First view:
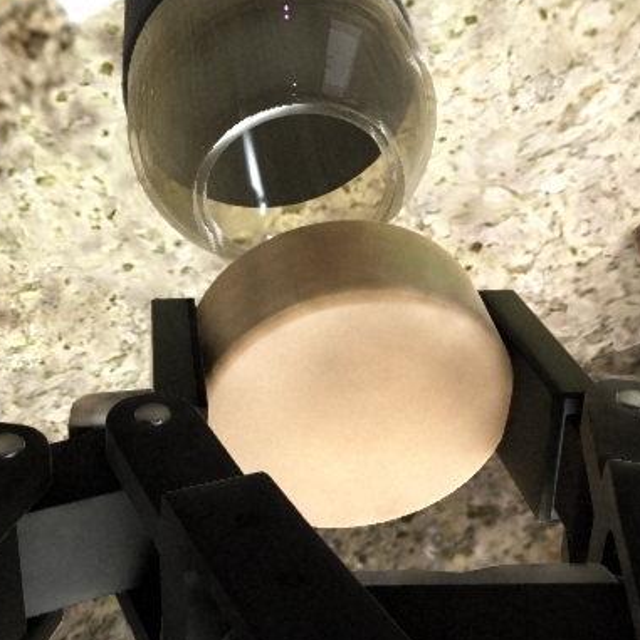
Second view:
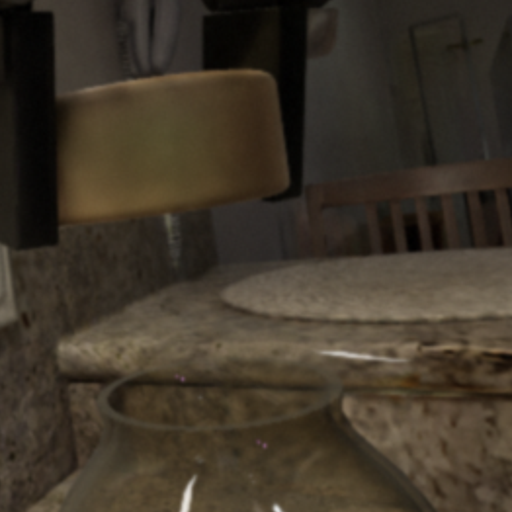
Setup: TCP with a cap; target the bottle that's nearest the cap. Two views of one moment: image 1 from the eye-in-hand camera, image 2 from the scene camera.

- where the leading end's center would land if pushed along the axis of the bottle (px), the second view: [173, 382]
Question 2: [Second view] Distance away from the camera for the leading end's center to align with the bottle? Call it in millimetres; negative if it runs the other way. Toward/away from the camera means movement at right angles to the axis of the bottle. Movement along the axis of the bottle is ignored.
-5
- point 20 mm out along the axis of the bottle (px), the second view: [196, 272]
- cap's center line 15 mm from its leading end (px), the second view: [136, 129]
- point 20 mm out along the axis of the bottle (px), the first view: [313, 258]
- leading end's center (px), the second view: [148, 209]
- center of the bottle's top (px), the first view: [298, 199]
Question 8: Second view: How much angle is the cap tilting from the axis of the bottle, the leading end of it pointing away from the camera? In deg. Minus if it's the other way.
1.5
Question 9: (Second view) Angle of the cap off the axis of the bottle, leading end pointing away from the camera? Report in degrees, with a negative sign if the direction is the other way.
1.5
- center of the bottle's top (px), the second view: [214, 387]
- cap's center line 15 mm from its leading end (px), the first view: [348, 396]
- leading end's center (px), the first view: [332, 337]
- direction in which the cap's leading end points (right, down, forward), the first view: [-0.05, -0.55, 0.84]
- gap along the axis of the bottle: 32 mm
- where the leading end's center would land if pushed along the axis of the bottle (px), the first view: [306, 234]
